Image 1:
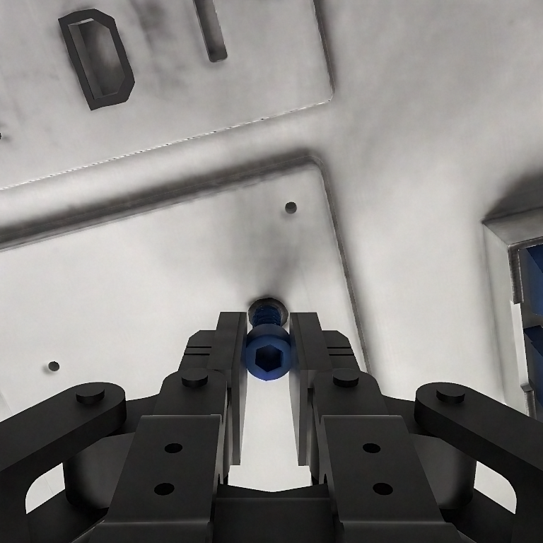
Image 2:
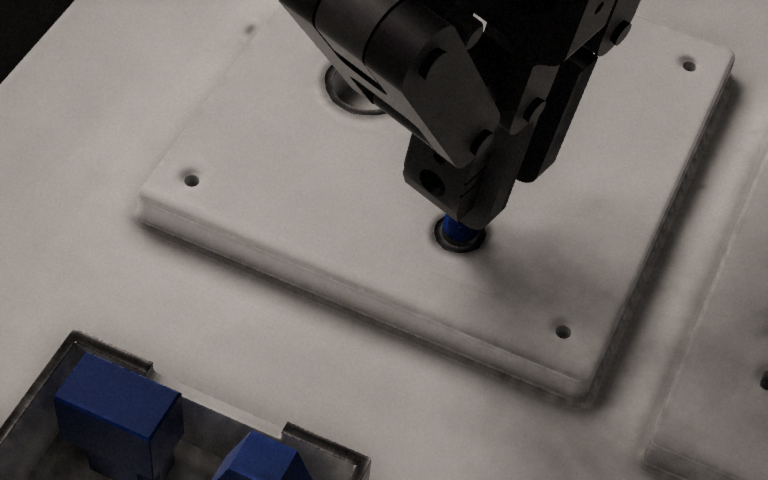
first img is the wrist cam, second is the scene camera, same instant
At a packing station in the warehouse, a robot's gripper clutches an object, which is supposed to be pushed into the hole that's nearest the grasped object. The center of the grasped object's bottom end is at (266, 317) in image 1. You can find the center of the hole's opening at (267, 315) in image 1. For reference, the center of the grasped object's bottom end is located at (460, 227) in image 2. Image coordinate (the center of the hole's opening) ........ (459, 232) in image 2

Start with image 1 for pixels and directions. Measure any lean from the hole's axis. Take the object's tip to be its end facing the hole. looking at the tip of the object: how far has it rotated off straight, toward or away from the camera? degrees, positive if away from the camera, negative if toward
+6°
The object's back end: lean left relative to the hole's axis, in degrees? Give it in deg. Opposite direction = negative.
0
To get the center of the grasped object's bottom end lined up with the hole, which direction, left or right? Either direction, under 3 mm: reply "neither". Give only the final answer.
neither
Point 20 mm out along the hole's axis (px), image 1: (269, 349)
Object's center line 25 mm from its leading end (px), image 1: (268, 353)
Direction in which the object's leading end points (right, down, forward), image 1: [-0.03, -0.29, 0.96]
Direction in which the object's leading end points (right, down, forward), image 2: [-0.14, 0.56, 0.81]
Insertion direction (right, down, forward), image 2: [-0.07, 0.62, 0.78]
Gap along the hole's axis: 1.1 mm
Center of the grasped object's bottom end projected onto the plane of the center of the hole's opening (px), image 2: (459, 230)
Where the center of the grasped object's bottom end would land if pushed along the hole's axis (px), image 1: (266, 316)
